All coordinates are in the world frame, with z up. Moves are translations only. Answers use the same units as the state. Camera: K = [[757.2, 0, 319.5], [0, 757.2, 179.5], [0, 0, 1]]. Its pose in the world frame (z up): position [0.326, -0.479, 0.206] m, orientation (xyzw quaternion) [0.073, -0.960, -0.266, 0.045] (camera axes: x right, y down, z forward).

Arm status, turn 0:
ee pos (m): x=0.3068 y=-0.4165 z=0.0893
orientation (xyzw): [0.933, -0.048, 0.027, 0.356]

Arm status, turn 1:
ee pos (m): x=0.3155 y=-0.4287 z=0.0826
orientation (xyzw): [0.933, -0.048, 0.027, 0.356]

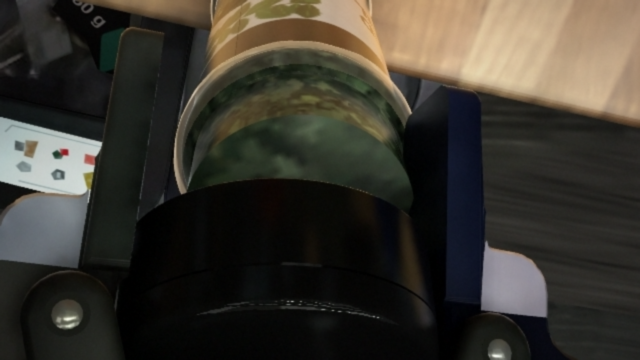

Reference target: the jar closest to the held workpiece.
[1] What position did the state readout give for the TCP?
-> x=0.3155 y=-0.4287 z=0.0826

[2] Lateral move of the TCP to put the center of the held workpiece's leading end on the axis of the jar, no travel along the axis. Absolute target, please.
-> x=0.3116 y=-0.4300 z=0.0826

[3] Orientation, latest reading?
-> [0.933, -0.048, 0.027, 0.356]
